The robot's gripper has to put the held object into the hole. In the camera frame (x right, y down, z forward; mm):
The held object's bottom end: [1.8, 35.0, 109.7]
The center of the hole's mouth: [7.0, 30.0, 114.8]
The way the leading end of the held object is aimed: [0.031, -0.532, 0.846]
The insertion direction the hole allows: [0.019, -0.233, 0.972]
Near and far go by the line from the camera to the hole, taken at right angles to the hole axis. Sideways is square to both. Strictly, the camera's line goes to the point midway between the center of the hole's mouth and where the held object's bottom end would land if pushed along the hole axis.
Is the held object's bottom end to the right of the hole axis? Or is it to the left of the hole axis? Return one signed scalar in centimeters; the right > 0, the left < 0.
-0.5
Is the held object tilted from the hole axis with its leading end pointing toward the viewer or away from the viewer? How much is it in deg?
18.7 degrees toward
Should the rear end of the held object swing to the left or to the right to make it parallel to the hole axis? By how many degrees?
1.5 degrees right
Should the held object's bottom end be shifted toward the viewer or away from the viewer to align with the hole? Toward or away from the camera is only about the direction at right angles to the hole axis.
Toward
